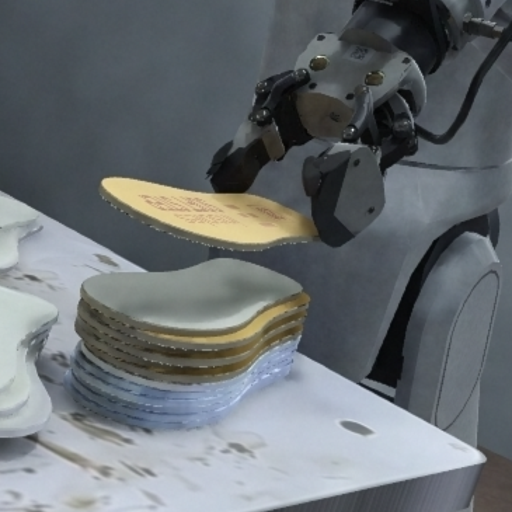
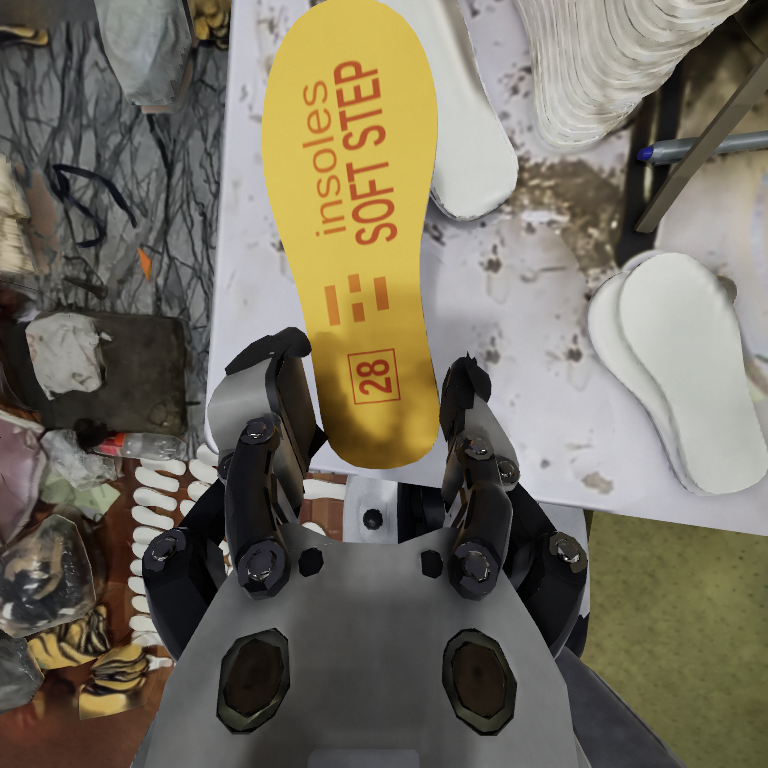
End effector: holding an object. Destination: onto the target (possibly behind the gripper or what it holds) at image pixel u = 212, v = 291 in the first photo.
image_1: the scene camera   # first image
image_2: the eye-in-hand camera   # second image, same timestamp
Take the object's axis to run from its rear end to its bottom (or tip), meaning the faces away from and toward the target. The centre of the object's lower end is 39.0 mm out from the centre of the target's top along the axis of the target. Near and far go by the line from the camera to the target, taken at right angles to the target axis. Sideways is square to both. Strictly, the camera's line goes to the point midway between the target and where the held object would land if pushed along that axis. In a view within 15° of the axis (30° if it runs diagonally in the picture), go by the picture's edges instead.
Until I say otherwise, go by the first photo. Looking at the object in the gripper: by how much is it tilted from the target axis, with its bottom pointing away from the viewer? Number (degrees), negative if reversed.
-1
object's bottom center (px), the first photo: (231, 222)
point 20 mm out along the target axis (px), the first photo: (222, 256)
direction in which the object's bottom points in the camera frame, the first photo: [-0.41, 0.89, 0.22]
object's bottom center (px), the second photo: (353, 260)
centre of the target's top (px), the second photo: (364, 285)
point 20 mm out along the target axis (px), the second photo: (358, 274)
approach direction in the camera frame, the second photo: [0.07, -0.07, 0.99]
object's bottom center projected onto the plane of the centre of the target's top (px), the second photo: (365, 283)
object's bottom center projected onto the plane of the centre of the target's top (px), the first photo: (210, 291)
